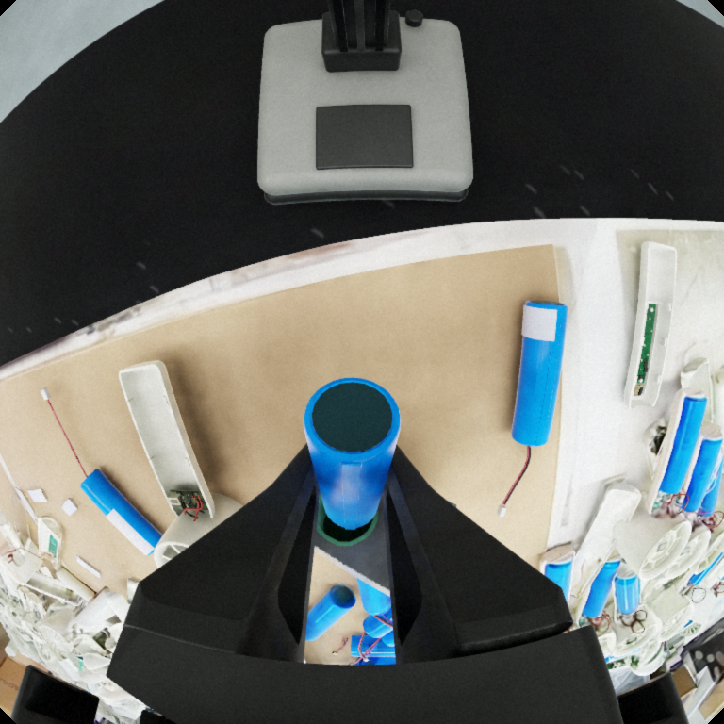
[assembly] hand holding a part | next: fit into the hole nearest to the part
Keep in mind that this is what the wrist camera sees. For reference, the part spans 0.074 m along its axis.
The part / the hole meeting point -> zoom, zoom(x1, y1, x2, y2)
zoom(260, 390, 450, 580)
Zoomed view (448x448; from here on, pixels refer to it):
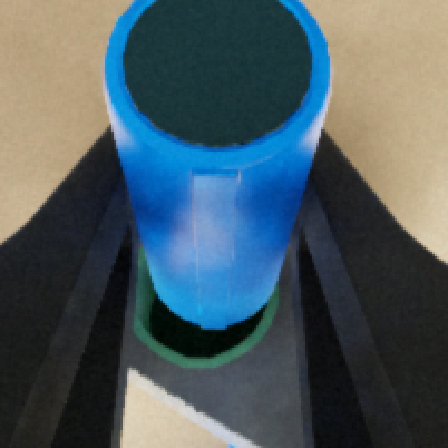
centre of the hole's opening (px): (200, 292)
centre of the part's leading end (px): (214, 269)
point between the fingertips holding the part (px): (216, 151)
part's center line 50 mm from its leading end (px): (215, 160)
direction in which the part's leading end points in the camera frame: [-0.03, 0.62, 0.78]
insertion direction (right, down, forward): [0.03, 0.65, 0.76]
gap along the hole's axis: 1.4 mm
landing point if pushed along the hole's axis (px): (215, 271)
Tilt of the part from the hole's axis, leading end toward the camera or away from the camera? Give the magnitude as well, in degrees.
away, 3°
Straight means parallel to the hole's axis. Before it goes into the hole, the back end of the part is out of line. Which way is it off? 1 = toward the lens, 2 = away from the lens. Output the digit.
1
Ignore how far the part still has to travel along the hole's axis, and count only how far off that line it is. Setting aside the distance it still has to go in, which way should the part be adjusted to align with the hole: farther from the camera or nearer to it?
Nearer
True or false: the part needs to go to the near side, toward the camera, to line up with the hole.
True
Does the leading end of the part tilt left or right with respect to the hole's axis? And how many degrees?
left, 3°
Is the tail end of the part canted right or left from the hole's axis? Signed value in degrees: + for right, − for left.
+3
